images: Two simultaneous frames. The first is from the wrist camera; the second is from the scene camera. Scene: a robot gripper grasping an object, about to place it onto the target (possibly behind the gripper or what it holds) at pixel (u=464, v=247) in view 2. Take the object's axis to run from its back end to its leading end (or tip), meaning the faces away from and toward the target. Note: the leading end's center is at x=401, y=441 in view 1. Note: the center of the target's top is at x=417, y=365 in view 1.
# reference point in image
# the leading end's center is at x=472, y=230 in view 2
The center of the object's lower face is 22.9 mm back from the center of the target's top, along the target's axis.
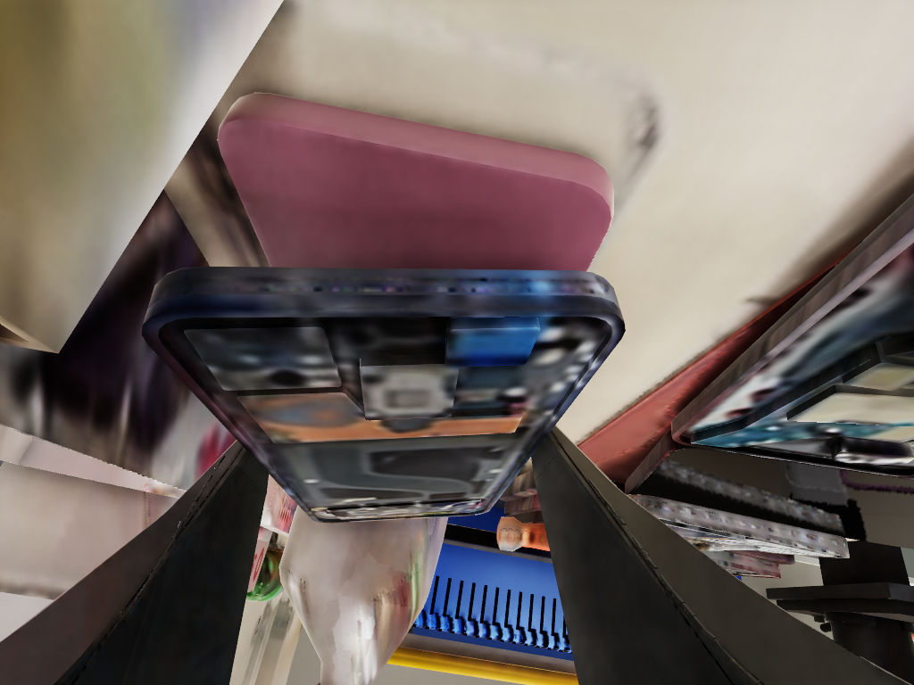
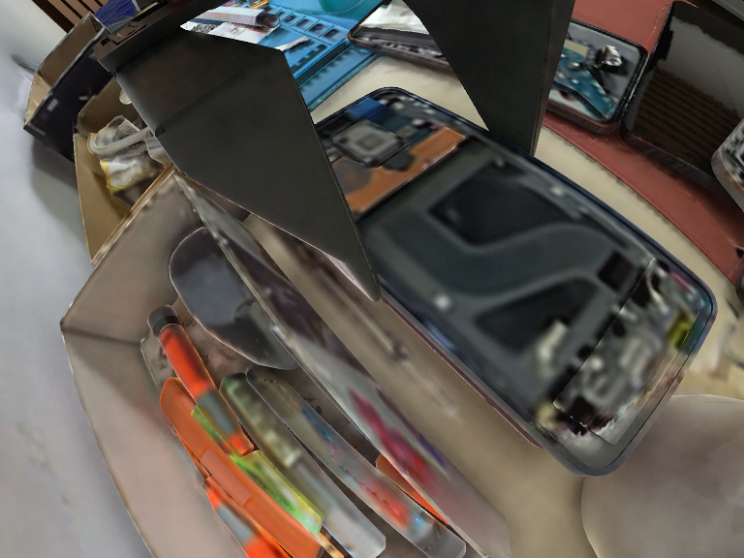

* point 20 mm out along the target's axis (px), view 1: x=403, y=426
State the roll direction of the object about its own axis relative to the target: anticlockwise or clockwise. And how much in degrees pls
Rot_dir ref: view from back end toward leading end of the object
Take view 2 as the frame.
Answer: 0 degrees
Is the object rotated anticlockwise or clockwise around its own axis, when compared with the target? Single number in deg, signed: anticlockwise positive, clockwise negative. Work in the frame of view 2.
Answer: 0
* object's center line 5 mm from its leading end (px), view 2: x=473, y=220
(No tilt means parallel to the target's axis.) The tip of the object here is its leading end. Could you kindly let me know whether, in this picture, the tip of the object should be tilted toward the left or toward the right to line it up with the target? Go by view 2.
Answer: The tip should be tilted toward the right.
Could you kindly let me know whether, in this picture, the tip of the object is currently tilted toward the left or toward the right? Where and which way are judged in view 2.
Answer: The tip is tilted toward the left.
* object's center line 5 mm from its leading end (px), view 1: x=402, y=458
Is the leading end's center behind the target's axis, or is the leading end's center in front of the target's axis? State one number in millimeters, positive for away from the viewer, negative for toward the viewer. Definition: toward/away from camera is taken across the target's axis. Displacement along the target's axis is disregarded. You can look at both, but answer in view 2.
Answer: -3.8
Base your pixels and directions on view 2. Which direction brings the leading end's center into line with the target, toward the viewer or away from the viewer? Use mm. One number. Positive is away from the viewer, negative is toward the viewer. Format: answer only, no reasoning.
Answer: 3.8
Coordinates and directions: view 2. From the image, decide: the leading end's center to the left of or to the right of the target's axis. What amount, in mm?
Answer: right, 3.6 mm
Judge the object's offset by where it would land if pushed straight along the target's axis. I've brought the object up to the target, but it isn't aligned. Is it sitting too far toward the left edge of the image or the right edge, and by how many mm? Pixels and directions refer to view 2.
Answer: The right edge, 3.6 mm
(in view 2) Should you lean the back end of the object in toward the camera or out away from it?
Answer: toward
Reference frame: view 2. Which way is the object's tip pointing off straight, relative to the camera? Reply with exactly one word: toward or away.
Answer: toward
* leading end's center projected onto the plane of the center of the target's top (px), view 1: x=417, y=371
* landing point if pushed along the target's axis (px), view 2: x=474, y=256
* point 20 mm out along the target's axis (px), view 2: x=460, y=225
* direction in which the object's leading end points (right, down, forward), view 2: [0.15, 0.50, 0.85]
